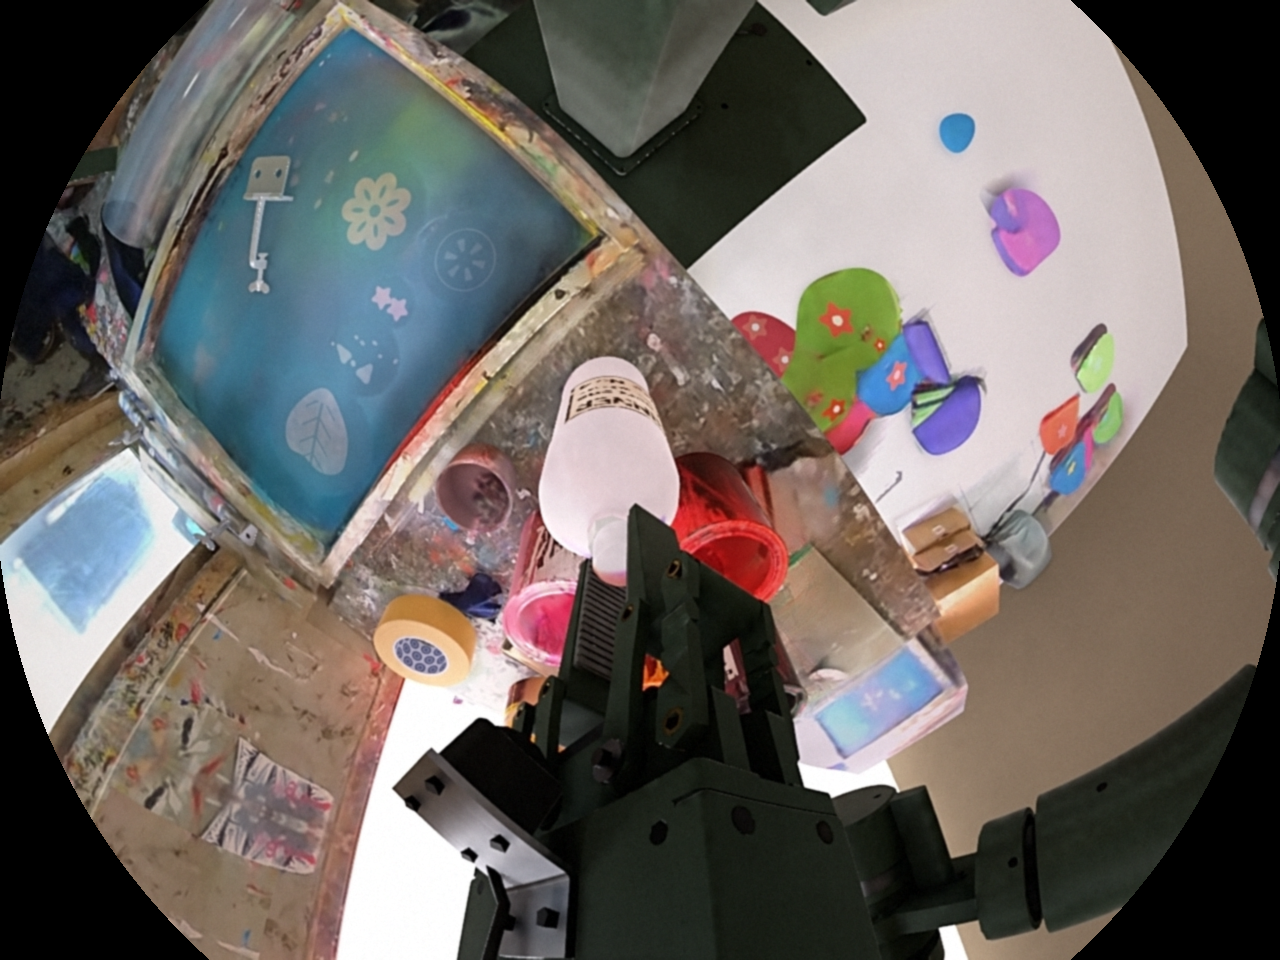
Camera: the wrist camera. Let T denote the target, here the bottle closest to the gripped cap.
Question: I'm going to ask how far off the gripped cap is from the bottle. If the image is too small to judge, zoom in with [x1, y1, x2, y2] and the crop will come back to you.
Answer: [570, 480, 690, 600]
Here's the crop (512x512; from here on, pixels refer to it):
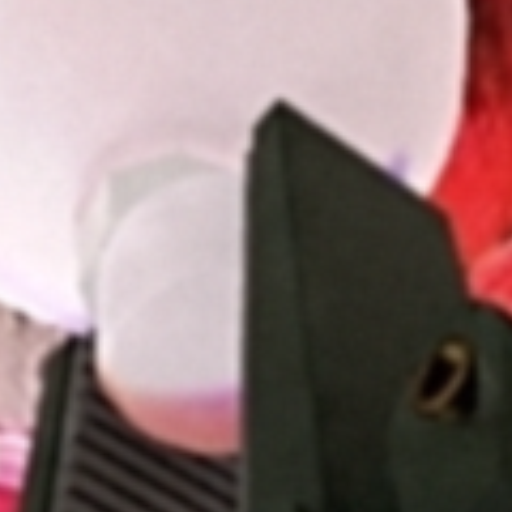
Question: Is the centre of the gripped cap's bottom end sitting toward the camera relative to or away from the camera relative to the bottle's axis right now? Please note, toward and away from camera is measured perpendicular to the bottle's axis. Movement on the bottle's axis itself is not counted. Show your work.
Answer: Leading end at [227, 274], bottle at [178, 292]
Gap along the axis ≈ 5.6 mm
Pushed straight on, it lands at [224, 245]
Its miss has a component of 44.1 px toward the camera
Scale that way ≈ 7.27 px/mm
Offset = 44.1 / 7.27 = 6.1 mm
So: toward
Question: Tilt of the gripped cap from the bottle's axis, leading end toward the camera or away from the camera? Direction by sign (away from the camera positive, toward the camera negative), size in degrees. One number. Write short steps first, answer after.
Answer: Leading end at [227, 274]
10 mm back along its center line: [229, 328]
If it were straight, that would be at [232, 330]
The difference has a component of 1.8 px toward the camera
At about 7.61 px/mm, that's 1.8 / 7.61 = 0.2 mm
Its rear end leans asin(0.2 / 10) = 1° that way, so its leading end points away from the camera
So: +1
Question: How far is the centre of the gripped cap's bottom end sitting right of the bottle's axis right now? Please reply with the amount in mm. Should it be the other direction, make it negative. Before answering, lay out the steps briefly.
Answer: Leading end at [227, 274], bottle at [178, 292]
Gap along the axis ≈ 5.6 mm
Pushed straight on, it lands at [224, 245]
Its miss has a component of 49.8 px right
Scale that way ≈ 8.96 px/mm
Offset = 49.8 / 8.96 = 5.6 mm
So: +5.6
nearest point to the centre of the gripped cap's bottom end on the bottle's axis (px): [179, 322]
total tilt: 2°
